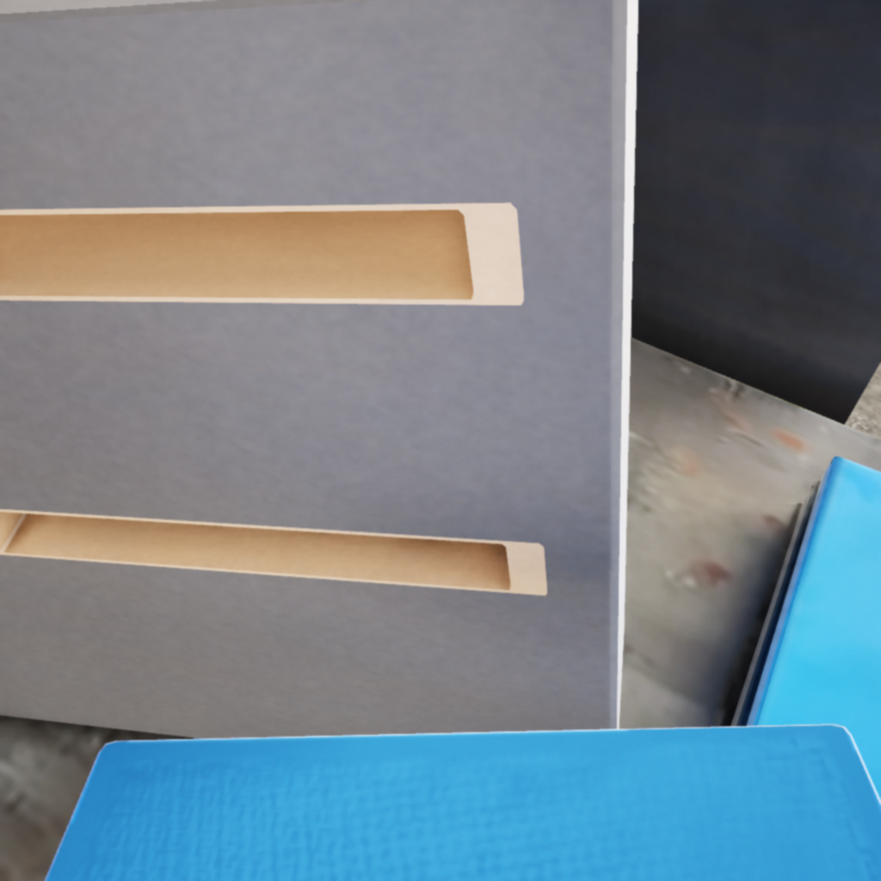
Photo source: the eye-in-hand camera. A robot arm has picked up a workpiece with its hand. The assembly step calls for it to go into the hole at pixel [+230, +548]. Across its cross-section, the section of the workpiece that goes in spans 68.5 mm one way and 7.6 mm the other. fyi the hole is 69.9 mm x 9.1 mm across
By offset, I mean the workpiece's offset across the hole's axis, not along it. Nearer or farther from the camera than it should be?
nearer

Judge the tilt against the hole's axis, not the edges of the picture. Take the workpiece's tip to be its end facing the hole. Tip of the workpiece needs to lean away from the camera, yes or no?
No

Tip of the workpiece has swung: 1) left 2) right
1

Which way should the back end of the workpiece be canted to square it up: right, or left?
It should be canted left.

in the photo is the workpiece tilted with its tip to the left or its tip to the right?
left

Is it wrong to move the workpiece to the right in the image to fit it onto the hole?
Yes

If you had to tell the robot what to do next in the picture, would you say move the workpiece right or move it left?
I'd say move it left.

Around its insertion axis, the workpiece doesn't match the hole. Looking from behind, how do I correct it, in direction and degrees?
Counter-clockwise by 3.3°
